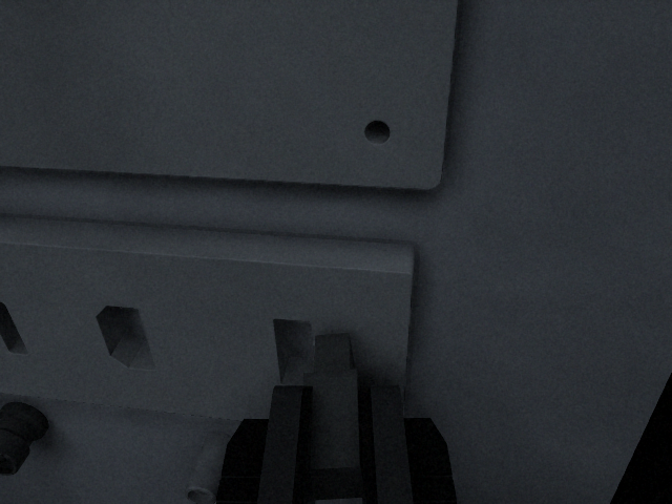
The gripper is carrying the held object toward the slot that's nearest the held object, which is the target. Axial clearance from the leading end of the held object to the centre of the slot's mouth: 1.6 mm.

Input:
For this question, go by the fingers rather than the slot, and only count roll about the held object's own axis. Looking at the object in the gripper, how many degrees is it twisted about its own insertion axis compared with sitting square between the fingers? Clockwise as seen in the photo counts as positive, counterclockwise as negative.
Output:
-6°
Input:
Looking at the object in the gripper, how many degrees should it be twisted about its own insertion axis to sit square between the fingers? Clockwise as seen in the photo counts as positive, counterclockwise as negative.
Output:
6°
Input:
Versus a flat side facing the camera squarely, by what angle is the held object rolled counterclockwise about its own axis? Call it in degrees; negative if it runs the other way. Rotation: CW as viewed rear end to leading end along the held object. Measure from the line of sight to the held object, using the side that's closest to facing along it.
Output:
+8
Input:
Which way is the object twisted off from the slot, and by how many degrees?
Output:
Counterclockwise, 6°
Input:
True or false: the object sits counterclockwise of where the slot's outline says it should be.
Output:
True.
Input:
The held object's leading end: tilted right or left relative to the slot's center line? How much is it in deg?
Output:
Left, 8°
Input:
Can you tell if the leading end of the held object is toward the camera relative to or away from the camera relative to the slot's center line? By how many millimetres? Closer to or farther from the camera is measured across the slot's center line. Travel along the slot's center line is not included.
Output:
Toward, 2.1 mm
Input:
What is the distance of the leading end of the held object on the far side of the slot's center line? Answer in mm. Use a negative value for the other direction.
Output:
-2.1
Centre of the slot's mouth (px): x=295, y=355
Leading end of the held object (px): x=338, y=365
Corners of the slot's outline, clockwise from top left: x=272, y=319, x=311, y=322, x=315, y=389, x=280, y=385
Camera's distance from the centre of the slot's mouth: 12.1 cm
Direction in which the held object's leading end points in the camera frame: [0.01, -0.62, 0.79]
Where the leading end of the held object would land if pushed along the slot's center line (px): x=339, y=359
